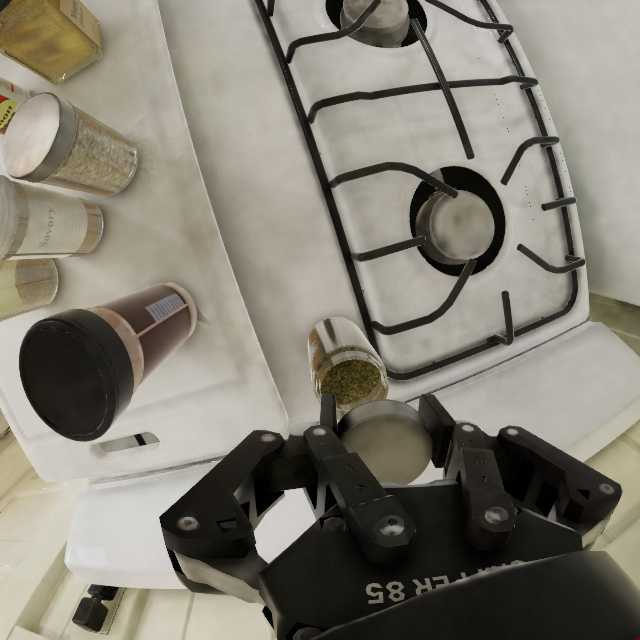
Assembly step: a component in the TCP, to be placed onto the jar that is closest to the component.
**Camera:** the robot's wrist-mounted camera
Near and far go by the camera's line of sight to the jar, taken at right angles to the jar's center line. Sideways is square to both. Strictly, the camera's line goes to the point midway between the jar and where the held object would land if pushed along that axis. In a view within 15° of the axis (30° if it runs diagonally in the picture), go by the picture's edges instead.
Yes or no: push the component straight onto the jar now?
No. Swing the component's tail end 5° to the right, pivoting on its leading end. Move the component 3.6 mm to the left and 12.9 mm toward the viewer. Then push it straight on.
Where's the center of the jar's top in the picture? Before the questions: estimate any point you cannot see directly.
[353, 390]
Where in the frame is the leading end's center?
[380, 440]
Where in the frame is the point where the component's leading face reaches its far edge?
[392, 473]
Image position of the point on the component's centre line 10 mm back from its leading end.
[382, 452]
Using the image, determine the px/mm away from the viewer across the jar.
1.6
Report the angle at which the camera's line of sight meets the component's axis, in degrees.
36
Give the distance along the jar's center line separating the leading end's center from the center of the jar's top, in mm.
34.3
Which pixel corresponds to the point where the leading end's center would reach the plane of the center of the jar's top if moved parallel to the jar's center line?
[366, 406]
